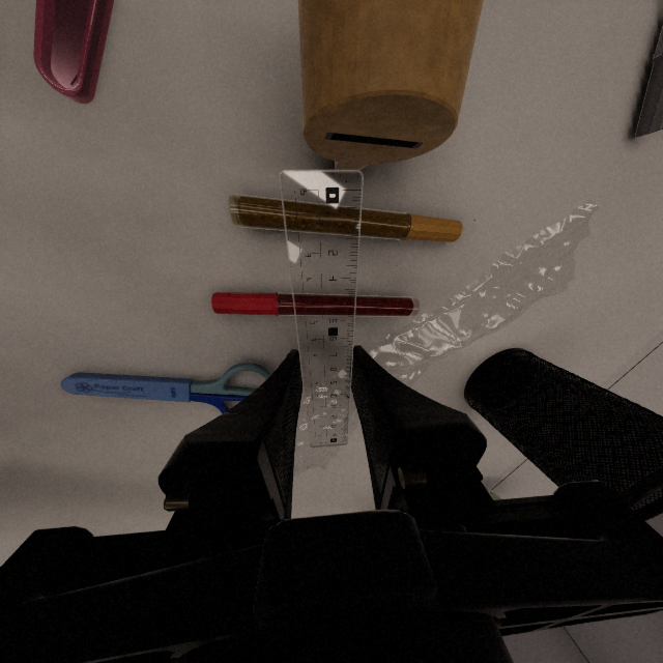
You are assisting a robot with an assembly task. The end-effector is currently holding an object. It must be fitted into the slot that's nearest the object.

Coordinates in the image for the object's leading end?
[321, 169]

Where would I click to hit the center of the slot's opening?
[375, 140]

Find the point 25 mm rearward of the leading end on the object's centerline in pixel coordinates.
[323, 251]

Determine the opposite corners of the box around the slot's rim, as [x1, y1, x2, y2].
[330, 132, 419, 147]

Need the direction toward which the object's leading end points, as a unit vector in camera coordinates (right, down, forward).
[-0.01, -0.86, -0.51]

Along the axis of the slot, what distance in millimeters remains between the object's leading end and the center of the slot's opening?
10.7 mm

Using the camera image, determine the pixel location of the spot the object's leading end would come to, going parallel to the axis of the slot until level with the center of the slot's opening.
[321, 125]

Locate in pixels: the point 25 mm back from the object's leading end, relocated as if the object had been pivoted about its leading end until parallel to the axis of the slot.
[322, 251]

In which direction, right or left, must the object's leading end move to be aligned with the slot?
Right

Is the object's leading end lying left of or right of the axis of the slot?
Left

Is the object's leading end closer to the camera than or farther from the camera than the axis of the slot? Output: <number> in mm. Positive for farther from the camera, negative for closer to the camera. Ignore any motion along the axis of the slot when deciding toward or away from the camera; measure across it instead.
-11.0

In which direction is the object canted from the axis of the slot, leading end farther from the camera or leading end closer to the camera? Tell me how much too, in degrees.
5° closer

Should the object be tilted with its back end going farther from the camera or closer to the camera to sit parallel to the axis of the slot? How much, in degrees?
5° closer

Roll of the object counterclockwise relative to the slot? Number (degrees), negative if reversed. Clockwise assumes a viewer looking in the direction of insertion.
7
